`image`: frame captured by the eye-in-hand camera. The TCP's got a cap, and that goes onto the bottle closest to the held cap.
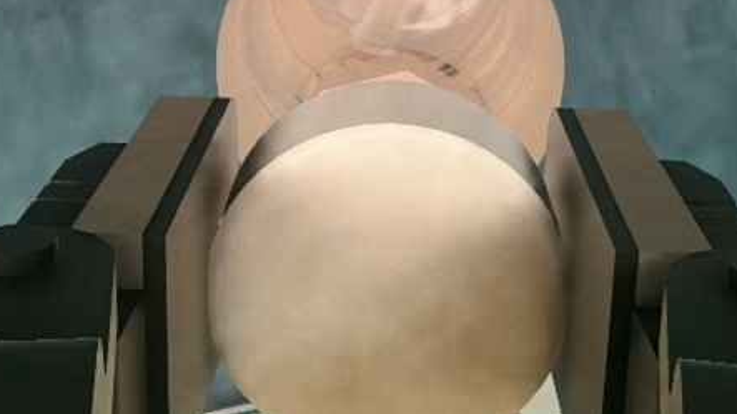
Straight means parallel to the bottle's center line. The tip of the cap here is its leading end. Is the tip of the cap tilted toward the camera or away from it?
toward
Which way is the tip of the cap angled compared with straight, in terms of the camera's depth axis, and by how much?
Toward the camera, 3°
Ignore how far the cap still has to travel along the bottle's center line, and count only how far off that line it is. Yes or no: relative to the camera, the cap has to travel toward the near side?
No
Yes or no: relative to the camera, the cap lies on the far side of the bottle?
No
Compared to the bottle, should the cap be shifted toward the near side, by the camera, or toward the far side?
Toward the far side, 1.6 mm.
